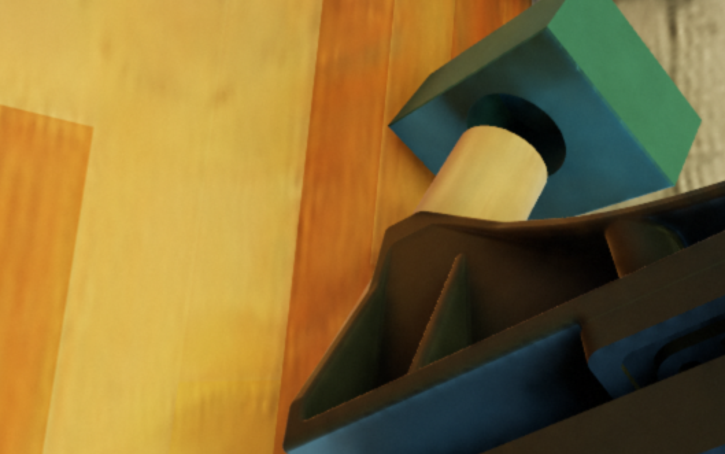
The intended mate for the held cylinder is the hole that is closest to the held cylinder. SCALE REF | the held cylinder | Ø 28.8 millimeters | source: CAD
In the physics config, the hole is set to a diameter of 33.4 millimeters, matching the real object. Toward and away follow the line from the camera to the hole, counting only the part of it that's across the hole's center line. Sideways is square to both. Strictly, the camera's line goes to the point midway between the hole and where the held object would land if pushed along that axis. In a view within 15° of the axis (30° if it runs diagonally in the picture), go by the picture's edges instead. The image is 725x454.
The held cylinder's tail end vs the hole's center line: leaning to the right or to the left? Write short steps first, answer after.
Leading end at (503, 159)
20 mm back along its center line: (474, 209)
If it were straight, that would be at (473, 206)
The difference has a component of 2.9 px to the right
At about 3.53 px/mm, that's 2.9 / 3.53 = 0.8 mm
Its tail end leans asin(0.8 / 20) = 2° that way, so its leading end points to the left
Answer: Right
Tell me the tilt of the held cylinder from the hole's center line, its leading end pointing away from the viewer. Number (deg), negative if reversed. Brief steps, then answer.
If it were straight, the held cylinder would be seen about 51° from end-on
It's seen about 55° from end-on
Its tail end leans 55 - 51 = 4° away from the viewer, so its leading end points toward the viewer
Answer: -4
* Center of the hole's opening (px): (515, 138)
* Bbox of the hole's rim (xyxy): [466, 93, 566, 178]
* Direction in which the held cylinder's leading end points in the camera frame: [0.42, -0.76, 0.50]
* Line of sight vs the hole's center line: 49°
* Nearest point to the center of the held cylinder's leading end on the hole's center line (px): (501, 159)
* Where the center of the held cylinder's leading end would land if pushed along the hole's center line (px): (516, 138)
